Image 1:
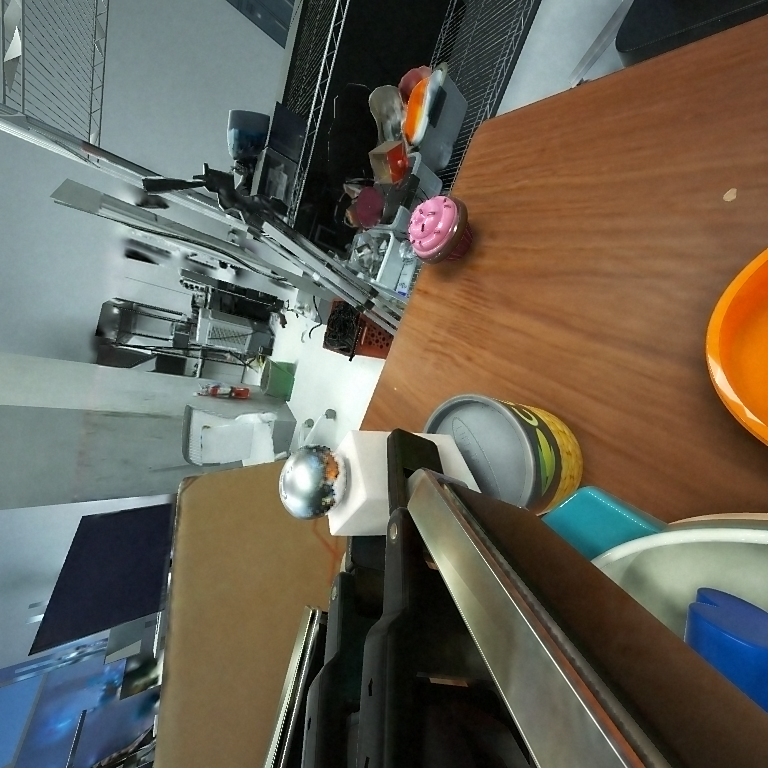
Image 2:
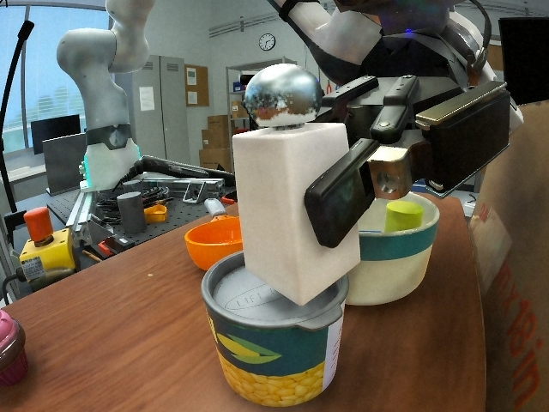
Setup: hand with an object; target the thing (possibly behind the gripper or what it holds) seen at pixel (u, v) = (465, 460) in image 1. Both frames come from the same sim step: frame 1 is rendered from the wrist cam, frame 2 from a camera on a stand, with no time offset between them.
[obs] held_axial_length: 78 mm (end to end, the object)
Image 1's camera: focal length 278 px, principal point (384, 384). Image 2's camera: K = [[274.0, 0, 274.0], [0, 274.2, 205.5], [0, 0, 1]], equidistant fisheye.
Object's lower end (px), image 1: (444, 484)
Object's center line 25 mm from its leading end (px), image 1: (404, 483)
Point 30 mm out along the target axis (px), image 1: (421, 462)
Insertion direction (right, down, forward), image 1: [0.80, 0.13, 0.59]
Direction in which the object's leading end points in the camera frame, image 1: [0.83, 0.21, 0.52]
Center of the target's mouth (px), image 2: (274, 276)
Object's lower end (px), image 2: (302, 267)
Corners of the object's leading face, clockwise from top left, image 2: (244, 270), (303, 238), (362, 262), (301, 308)
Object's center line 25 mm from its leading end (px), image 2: (297, 212)
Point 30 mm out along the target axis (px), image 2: (271, 213)
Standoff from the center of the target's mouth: 8.0 mm
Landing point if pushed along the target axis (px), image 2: (302, 283)
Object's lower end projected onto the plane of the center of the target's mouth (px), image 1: (455, 483)
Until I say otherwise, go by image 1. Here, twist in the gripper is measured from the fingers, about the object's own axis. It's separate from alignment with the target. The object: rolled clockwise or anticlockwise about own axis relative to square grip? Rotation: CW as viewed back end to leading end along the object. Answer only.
Clockwise
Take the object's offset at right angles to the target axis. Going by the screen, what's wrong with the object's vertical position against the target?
It's low
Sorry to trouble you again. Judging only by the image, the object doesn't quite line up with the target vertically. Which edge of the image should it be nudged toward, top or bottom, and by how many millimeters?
Top, 10.6 mm
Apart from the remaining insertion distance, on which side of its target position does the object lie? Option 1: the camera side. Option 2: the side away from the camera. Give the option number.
2
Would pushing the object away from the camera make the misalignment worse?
Yes
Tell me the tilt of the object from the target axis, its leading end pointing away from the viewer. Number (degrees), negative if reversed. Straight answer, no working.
-2.8
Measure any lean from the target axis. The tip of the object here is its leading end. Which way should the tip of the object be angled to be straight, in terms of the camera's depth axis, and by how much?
Away from the camera, 2.8°
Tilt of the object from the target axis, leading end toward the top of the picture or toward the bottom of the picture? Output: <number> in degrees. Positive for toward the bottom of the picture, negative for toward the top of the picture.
5.6
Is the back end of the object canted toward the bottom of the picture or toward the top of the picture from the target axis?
Up
